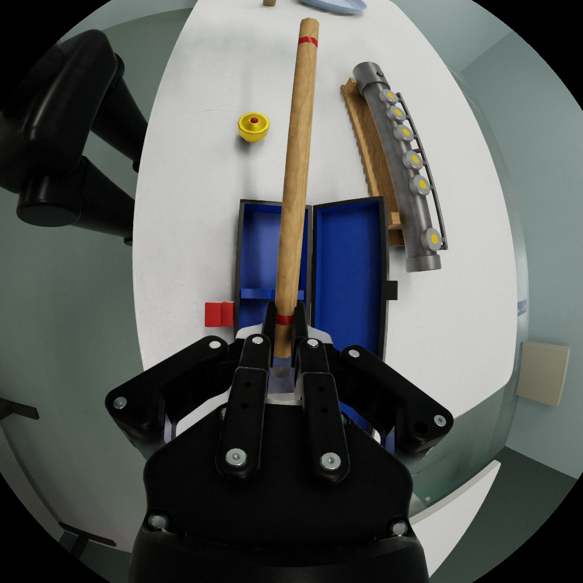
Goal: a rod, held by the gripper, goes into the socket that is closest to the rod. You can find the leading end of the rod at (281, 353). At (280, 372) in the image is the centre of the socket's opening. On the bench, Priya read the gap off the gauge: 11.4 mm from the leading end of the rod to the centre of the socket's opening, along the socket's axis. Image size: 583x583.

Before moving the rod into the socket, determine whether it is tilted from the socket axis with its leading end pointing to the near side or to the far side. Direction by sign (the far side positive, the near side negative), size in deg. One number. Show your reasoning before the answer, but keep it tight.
If it were straight, the rod would be seen about 62° from end-on
It's seen about 59° from end-on
Its rear end leans 62 - 59 = 3° to the near side, so its leading end points to the far side
Answer: +3
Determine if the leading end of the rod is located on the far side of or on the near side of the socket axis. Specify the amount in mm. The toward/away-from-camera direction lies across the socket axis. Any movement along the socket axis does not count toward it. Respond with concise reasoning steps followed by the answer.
Leading end at (281, 353), socket at (280, 372)
Gap along the axis ≈ 11.4 mm
Pushed straight in, it lands at (281, 368)
Its miss has a component of 3.3 px to the far side
Scale that way ≈ 0.8 px/mm
Offset = 3.3 / 0.8 = 4.1 mm
Answer: Far side, 4.1 mm
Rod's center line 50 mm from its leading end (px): (287, 277)
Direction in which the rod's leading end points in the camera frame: [-0.08, 0.96, 0.28]
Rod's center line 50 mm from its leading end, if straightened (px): (286, 276)
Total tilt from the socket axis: 4 degrees
